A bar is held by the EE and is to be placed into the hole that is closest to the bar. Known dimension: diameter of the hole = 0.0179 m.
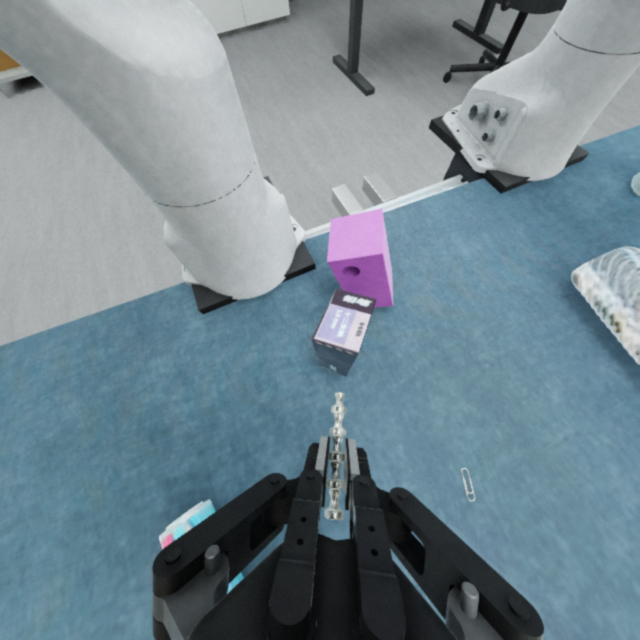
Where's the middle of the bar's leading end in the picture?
(339,392)
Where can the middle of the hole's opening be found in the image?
(351,271)
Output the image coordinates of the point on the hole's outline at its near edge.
(351,266)
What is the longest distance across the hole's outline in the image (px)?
18
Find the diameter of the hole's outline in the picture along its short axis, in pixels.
10
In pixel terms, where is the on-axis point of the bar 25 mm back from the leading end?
(338,426)
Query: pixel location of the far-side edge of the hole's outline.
(350,276)
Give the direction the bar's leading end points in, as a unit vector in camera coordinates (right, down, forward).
[0.09, -0.85, 0.52]
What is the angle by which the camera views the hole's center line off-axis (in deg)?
55.9
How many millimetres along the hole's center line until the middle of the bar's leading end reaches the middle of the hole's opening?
118.5 mm
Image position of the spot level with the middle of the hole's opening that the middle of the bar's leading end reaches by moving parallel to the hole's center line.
(346,268)
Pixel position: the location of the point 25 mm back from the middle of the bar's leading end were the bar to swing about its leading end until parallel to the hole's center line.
(338,426)
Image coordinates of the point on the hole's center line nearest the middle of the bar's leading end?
(345,393)
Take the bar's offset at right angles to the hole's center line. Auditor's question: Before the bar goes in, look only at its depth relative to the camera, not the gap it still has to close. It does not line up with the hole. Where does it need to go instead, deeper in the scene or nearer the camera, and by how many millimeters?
Deeper in the scene, 5.4 mm
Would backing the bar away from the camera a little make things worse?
No
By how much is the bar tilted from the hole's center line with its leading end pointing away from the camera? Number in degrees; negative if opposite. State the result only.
9.1
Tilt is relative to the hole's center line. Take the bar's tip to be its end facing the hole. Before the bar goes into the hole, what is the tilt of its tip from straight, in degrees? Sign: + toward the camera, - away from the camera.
-9.1°
